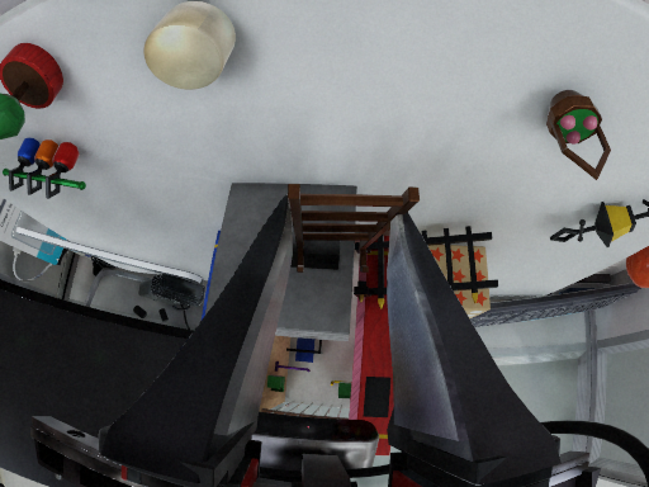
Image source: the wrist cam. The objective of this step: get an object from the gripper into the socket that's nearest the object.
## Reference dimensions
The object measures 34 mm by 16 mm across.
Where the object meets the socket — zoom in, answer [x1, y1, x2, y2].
[230, 100, 480, 350]
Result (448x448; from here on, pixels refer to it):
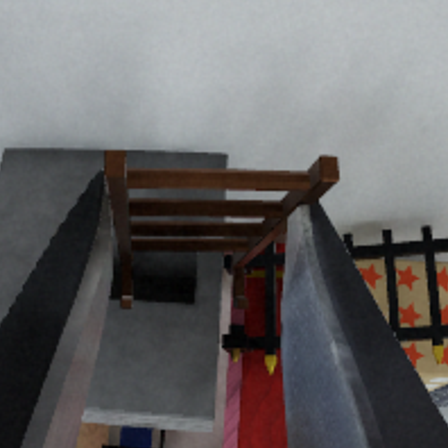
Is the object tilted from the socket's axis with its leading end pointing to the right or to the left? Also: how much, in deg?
left, 4°
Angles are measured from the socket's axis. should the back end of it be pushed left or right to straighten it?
left
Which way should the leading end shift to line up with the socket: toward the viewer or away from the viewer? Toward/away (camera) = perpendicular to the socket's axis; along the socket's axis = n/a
away
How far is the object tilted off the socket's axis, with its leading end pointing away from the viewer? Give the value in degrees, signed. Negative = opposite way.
13
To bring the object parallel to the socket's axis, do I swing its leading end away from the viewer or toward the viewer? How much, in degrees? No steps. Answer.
toward, 13°
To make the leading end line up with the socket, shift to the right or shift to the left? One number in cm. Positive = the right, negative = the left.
-1.23
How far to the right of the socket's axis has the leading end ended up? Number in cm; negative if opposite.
1.23
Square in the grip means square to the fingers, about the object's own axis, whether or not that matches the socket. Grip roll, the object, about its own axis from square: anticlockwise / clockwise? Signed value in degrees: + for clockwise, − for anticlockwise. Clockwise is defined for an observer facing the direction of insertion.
-5
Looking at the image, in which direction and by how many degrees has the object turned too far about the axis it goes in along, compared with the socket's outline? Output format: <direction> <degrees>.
counterclockwise 5
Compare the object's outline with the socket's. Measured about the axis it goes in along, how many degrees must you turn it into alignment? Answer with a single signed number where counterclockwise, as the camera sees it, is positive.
-5 degrees
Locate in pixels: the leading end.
[182, 281]
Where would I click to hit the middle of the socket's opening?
[137, 272]
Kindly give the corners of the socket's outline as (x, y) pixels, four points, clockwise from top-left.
[83, 241], [198, 247], [194, 304], [75, 297]
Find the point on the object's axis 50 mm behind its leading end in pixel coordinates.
[202, 246]
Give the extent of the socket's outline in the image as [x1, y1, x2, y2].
[75, 241, 198, 304]
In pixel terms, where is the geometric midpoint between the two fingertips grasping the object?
[211, 189]
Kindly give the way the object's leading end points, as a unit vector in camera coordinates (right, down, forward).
[-0.05, 0.17, 0.98]
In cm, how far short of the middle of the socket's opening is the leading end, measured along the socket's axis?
1.19 cm
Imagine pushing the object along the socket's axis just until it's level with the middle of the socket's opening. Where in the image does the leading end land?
[184, 294]
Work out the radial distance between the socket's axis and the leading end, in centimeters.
1.60 cm
